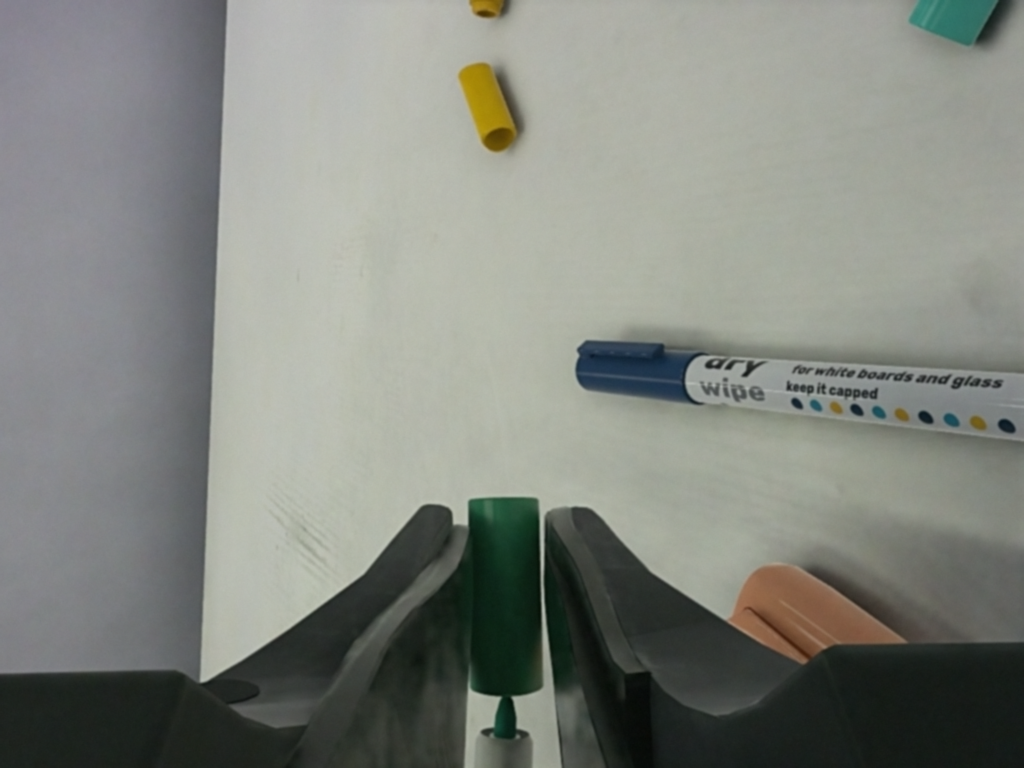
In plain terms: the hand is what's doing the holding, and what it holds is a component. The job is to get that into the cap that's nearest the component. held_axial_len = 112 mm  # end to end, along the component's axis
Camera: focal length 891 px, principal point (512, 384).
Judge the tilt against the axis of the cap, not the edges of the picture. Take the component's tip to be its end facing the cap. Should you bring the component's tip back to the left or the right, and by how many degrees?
The left, 4°
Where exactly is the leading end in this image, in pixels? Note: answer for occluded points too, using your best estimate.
(507, 693)
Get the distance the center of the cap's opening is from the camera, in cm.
15.2 cm
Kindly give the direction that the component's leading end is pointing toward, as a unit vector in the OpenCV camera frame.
[0.05, -0.99, 0.14]
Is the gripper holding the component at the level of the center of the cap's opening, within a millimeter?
Yes
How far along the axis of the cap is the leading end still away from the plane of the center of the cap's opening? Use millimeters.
0.7 mm
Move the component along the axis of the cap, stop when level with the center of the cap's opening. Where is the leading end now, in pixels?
(506, 689)
